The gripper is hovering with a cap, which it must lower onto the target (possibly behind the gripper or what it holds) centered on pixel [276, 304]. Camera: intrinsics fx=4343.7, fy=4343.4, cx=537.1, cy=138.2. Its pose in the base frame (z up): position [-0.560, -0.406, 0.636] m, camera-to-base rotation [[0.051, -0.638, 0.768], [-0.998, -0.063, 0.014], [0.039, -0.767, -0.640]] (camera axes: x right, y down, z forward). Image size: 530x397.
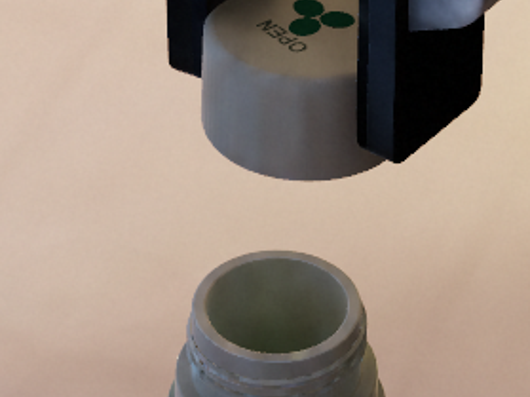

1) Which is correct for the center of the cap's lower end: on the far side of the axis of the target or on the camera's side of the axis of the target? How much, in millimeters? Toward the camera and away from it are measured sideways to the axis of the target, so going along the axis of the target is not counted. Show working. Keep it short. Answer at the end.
Bottom at (305, 125), target at (276, 304)
Gap along the axis ≈ 27.2 mm
Pushed straight on, it lands at (304, 267)
Its miss has a component of 37.2 px away from the camera
Scale that way ≈ 4.54 px/mm
Offset = 37.2 / 4.54 = 8.2 mm
=> Far side, 8.2 mm

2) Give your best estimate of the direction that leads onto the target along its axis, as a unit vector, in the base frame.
[0.00, 0.00, -1.00]

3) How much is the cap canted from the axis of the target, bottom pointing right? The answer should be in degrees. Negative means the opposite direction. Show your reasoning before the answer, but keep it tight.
Bottom at (305, 125)
10 mm back along its center line: (307, 67)
If it were straight, that would be at (305, 71)
The difference has a component of 1.4 px right
At about 7.04 px/mm, that's 1.4 / 7.04 = 0.2 mm
Its upper end leans asin(0.2 / 10) = 1° that way, so its bottom points left
=> -1

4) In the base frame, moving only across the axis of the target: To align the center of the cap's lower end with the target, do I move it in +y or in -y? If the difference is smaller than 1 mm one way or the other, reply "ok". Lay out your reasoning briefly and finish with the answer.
Move right ≈ -4.1 mm, along [0.09, -1.00, 0.00]
Move away from the camera ≈ -8.2 mm, along [1.00, 0.09, 0.00]
y: -4.1 × -1.0 + -8.2 × 0.09 = 3.4 mm
=> +y

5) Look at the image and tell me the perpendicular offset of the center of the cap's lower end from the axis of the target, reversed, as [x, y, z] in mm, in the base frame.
[-8.5, 3.3, 0.0]

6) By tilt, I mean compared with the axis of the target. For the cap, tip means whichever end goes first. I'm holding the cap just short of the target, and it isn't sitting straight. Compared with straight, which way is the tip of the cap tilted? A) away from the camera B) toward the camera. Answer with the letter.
B

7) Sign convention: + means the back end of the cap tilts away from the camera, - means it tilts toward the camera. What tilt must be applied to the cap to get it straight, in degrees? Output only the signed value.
-5

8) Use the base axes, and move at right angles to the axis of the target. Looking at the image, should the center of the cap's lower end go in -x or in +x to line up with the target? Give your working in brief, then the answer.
Move right ≈ -4.1 mm, along [0.09, -1.00, 0.00]
Move away from the camera ≈ -8.2 mm, along [1.00, 0.09, 0.00]
x: -4.1 × 0.09 + -8.2 × 1.0 = -8.6 mm
=> -x
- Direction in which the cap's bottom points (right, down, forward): [-0.06, 0.82, 0.56]
